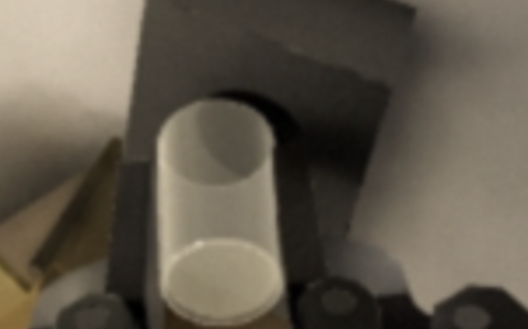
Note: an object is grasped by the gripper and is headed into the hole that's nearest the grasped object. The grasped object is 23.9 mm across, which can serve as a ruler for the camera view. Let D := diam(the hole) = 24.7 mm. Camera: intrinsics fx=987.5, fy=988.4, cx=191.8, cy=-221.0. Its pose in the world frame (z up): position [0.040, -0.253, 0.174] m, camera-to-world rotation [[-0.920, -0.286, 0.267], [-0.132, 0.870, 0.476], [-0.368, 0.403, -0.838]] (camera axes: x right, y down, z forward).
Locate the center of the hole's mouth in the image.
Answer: [251, 137]
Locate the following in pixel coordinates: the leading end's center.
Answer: [215, 144]
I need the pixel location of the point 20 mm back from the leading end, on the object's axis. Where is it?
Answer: [219, 224]
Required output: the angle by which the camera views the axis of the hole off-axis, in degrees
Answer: 48°
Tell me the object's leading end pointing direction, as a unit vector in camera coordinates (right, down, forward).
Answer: [-0.01, -0.41, 0.91]
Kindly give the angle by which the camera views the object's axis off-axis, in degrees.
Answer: 44°
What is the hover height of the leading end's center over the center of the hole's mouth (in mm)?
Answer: 7.2 mm
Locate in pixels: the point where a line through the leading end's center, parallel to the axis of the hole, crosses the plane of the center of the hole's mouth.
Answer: [227, 120]
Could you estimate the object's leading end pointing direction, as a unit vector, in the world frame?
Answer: [0.37, 0.08, -0.93]
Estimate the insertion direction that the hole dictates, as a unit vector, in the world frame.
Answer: [0.00, 0.00, -1.00]
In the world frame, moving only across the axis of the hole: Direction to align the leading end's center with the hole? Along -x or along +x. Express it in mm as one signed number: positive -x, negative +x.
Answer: 5.6
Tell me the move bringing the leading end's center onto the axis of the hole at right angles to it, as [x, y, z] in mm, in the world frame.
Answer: [-5.6, 1.9, 0.0]
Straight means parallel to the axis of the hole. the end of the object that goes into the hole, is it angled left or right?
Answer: left
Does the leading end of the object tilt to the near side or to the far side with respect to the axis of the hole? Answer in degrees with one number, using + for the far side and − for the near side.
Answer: 9
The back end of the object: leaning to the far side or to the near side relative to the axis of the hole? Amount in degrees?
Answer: Near side, 9°
